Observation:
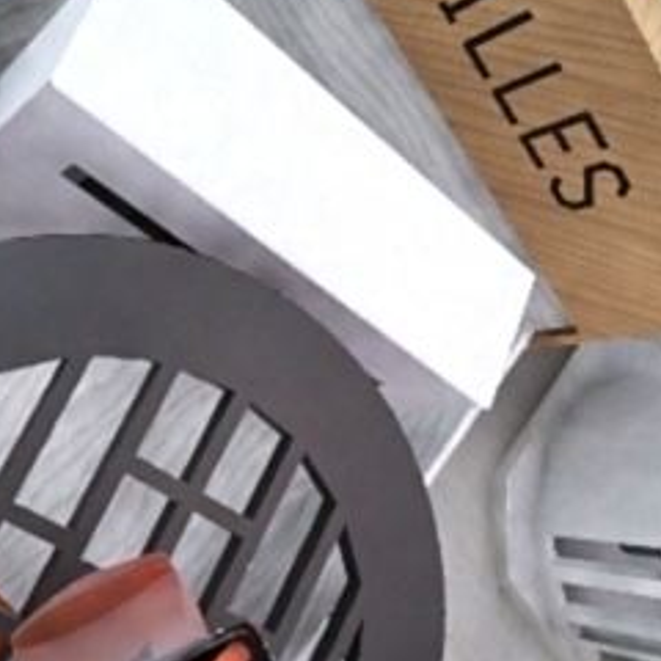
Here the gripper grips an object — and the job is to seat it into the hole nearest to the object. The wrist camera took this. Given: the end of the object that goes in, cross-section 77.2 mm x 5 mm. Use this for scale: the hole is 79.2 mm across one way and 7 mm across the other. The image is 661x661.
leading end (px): (285, 301)
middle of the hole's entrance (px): (235, 288)
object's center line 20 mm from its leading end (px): (238, 393)
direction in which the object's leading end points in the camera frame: [0.46, -0.87, 0.17]
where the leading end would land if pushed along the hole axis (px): (298, 270)
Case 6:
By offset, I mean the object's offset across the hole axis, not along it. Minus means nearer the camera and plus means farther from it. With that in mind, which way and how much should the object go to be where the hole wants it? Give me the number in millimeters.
+19.5 mm
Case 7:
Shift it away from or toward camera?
Away
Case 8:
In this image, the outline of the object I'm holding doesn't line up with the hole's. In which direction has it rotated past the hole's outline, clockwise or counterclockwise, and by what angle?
Counterclockwise, 3°.
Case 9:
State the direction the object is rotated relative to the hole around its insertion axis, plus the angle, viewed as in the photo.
counterclockwise, 3°
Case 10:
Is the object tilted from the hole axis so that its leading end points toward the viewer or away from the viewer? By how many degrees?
6° toward
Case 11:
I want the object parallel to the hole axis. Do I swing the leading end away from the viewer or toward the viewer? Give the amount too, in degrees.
6° away
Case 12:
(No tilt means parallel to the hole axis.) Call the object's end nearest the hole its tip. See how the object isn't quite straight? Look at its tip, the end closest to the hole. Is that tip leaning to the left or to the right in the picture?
Right
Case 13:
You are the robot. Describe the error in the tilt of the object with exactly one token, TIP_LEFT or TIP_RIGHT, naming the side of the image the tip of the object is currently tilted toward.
TIP_RIGHT
